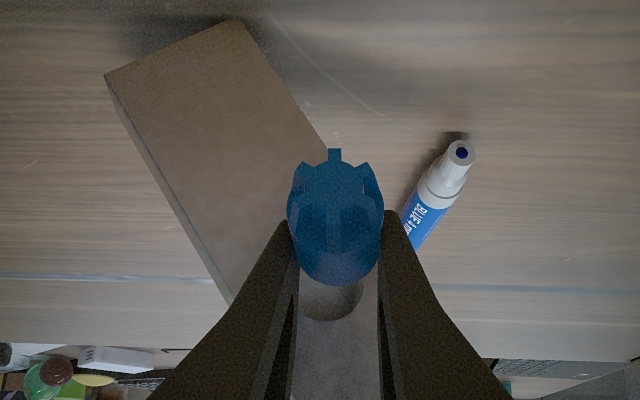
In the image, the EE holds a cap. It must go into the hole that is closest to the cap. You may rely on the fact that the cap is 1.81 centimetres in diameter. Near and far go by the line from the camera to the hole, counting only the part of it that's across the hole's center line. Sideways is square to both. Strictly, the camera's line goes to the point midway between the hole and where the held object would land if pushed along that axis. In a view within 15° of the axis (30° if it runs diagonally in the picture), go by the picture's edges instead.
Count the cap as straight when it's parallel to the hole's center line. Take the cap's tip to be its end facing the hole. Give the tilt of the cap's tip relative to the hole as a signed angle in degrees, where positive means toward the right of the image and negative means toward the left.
+9°
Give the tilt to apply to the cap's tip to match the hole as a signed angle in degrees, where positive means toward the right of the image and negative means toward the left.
-9°
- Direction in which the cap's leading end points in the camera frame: [0.05, 0.43, 0.90]
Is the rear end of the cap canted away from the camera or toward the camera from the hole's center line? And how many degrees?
Away, 1°
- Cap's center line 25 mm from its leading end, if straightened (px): (354, 202)
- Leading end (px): (337, 246)
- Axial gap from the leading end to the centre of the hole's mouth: 27.6 mm
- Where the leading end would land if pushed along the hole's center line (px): (323, 281)
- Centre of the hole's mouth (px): (324, 282)
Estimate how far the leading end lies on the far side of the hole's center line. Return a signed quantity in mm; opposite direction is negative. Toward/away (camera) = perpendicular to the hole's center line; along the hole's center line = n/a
0.1
